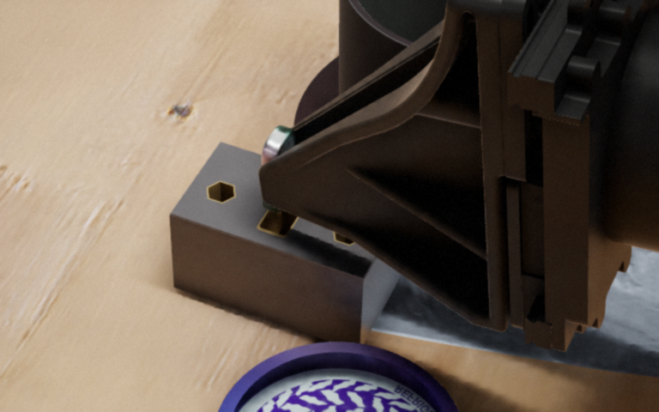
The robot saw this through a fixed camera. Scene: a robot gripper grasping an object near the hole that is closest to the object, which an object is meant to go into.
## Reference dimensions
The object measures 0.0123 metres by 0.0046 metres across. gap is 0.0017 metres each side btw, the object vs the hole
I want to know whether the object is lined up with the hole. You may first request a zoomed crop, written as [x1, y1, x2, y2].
[210, 100, 390, 280]
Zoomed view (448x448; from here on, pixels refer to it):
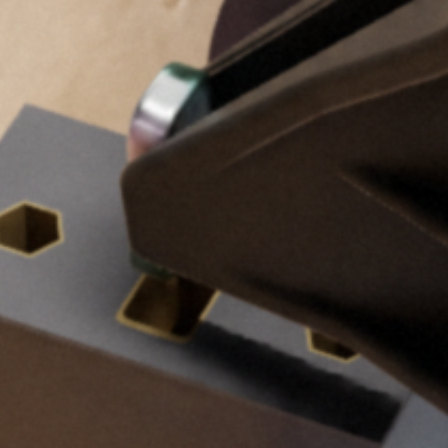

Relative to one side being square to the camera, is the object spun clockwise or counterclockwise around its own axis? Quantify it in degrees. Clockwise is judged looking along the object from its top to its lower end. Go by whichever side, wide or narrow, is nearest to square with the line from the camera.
Clockwise, 27 deg
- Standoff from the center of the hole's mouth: 0.0015 m
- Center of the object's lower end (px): (171, 254)
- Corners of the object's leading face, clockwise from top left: (173, 217), (210, 231), (168, 292), (131, 278)
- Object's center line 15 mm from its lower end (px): (170, 158)
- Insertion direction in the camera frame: [-0.02, 0.70, 0.72]
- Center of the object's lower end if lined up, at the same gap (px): (183, 270)

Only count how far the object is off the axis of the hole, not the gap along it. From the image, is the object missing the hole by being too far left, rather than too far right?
Yes

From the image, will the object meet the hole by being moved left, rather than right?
No
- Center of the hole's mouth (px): (183, 280)

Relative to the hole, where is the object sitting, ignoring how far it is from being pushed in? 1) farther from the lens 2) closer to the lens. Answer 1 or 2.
1

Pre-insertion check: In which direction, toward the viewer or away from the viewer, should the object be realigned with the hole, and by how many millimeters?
Toward the viewer, 2.5 mm
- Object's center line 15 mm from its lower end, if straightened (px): (171, 157)
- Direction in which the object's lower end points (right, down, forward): [-0.01, 0.69, 0.72]
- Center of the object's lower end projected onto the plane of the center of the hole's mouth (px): (171, 264)
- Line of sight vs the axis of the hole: 44 deg
